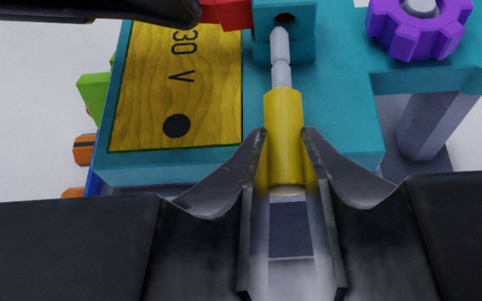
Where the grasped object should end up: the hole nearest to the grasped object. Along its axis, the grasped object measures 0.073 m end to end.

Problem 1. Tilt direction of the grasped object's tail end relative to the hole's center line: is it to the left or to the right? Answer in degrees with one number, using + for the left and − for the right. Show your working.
Leading end at [278, 29]
50 mm back along its center line: [284, 132]
If it were straight, that would be at [283, 129]
The difference has a component of 0.2 px to the right
At about 2.64 px/mm, that's 0.2 / 2.64 = 0.1 mm
Its tail end leans asin(0.1 / 50) = 0° that way
Answer: 0

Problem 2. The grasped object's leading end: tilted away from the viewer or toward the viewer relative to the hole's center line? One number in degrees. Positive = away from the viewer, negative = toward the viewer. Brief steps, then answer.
If it were straight, the grasped object would be seen about 47° from end-on
It's seen about 50° from end-on
Its tail end leans 50 - 47 = 3° away from the viewer, so its leading end points toward the viewer
Answer: -3

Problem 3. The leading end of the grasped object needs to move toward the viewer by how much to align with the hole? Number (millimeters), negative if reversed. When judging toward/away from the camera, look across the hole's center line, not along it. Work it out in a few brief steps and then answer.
Leading end at [278, 29], hole at [284, 23]
Gap along the axis ≈ 3.5 mm
Pushed straight in, it lands at [278, 24]
Its miss has a component of 0.6 px away from the viewer
Scale that way ≈ 1.6 px/mm
Offset = 0.6 / 1.6 = 0.4 mm
Answer: +0.4
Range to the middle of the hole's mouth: 17.5 cm
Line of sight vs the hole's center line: 46 degrees
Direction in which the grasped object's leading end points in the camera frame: [-0.04, -0.89, 0.45]
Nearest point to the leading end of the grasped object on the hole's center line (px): [285, 28]
